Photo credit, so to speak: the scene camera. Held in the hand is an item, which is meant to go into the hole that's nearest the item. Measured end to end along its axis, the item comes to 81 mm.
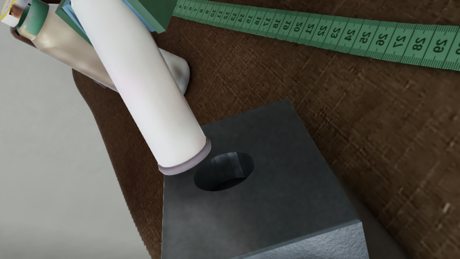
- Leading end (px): (186, 157)
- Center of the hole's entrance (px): (223, 170)
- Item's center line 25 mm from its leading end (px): (156, 104)
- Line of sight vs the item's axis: 68°
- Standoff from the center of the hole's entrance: 8.0 mm
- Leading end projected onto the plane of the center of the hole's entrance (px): (192, 173)
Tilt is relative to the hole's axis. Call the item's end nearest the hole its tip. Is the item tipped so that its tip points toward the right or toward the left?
Its tip points toward the right.
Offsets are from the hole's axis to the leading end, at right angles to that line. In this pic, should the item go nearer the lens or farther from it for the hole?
Nearer
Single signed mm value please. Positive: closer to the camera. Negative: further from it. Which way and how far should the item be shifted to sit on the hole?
6.7
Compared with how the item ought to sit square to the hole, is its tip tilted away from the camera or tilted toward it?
Toward it
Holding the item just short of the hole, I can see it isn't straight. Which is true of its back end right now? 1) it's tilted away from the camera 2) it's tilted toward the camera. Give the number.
1
